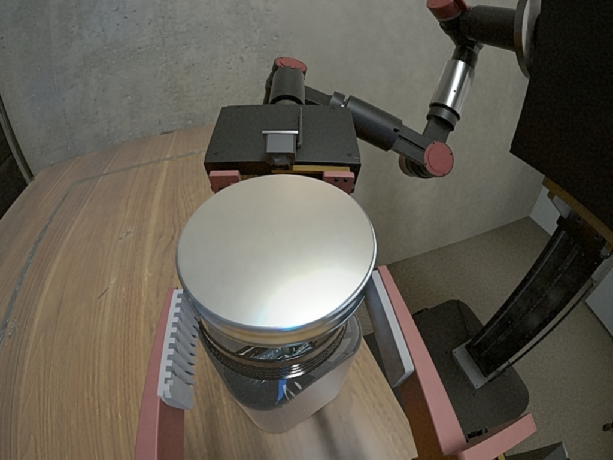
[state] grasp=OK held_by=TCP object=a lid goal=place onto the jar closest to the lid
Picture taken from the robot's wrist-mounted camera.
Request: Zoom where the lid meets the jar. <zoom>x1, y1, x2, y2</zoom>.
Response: <zoom>150, 160, 440, 450</zoom>
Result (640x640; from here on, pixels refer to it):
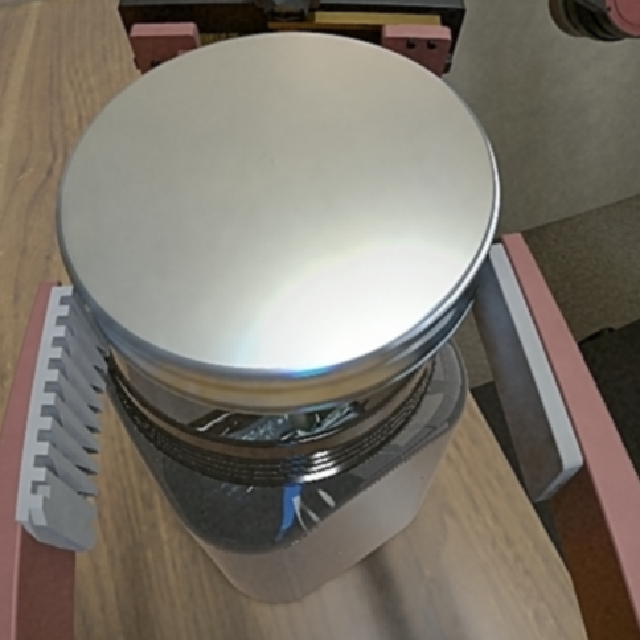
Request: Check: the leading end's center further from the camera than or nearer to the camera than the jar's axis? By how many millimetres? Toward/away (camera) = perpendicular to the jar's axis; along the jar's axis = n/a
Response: Further, 2 mm
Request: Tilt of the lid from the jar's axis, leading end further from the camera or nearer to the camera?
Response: Further
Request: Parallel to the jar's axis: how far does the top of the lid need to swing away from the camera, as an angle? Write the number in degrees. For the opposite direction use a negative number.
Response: 6.8
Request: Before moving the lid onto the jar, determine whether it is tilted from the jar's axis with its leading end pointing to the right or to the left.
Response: Right
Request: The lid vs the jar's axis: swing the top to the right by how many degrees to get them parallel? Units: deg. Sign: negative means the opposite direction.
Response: 3.2
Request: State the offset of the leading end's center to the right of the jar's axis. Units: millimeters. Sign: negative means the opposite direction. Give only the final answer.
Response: 4
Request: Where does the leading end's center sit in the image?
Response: (280, 216)
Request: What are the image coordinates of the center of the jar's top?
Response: (266, 284)
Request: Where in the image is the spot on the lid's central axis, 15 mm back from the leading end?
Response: (272, 166)
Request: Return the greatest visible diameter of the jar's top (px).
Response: 344 px
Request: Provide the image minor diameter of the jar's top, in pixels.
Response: 275 px
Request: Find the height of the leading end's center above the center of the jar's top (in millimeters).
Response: 18 mm
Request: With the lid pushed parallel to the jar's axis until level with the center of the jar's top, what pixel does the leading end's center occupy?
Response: (283, 274)
